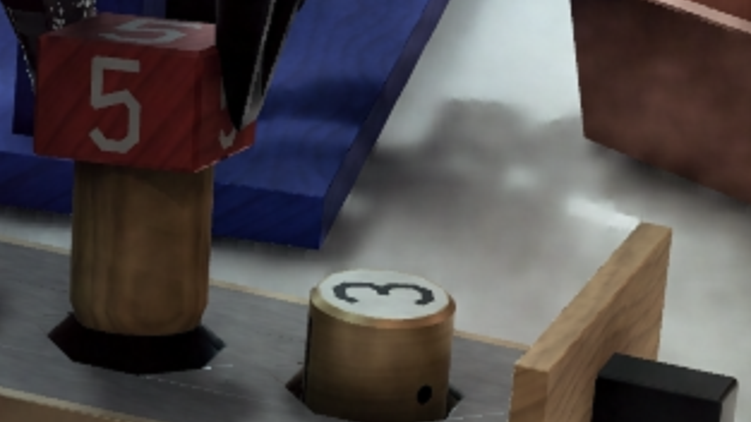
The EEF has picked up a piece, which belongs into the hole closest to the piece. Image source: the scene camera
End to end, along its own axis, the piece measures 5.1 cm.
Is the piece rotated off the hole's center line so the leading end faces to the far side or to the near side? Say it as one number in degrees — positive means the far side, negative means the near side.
-10
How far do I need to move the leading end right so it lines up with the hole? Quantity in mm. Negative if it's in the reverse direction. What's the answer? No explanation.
0
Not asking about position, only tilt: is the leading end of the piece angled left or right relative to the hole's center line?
Right
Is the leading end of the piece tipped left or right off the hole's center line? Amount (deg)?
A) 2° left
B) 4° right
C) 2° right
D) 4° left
C
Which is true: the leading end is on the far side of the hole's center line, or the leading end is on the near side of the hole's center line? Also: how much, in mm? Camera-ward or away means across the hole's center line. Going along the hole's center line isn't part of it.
3 mm to the near side
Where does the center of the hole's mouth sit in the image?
(136, 340)
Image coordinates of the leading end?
(137, 322)
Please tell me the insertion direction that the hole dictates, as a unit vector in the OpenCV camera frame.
[-0.10, 0.92, 0.37]
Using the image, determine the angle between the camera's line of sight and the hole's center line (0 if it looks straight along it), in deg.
68
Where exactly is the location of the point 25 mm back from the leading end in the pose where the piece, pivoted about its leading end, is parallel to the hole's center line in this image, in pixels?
(147, 187)
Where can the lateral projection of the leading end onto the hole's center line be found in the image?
(138, 316)
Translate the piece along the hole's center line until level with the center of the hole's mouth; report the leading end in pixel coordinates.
(135, 346)
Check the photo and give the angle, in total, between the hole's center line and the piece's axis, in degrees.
10
